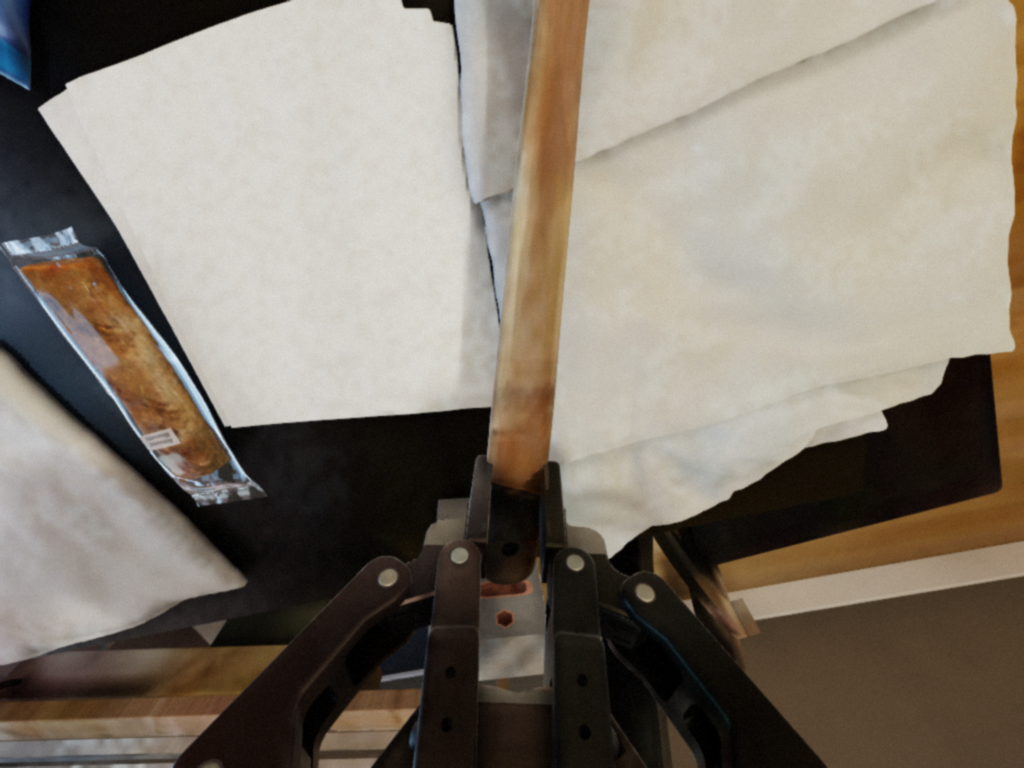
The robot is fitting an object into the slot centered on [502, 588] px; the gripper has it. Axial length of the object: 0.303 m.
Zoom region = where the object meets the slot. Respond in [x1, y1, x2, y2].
[350, 410, 650, 710]
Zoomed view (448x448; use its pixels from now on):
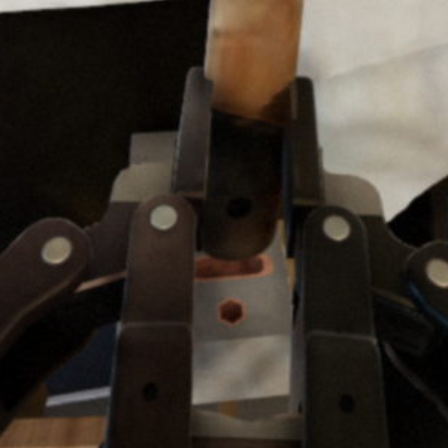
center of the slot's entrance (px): (227, 266)
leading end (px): (233, 251)
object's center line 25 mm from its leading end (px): (239, 185)
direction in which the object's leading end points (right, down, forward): [-0.07, 0.91, 0.41]

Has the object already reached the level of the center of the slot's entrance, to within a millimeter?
no
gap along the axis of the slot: 24.2 mm
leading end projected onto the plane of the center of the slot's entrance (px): (233, 305)
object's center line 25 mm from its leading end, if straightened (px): (234, 188)

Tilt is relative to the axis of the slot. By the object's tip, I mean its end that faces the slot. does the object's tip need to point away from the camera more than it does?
yes

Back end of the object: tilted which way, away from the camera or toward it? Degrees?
Away from the camera, 2°

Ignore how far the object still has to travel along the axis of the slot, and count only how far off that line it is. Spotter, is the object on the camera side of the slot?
Yes

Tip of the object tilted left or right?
Left

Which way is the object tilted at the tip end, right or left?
Left

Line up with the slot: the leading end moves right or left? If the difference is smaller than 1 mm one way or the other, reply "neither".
left

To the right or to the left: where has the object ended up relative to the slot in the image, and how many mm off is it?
To the right, 2.0 mm
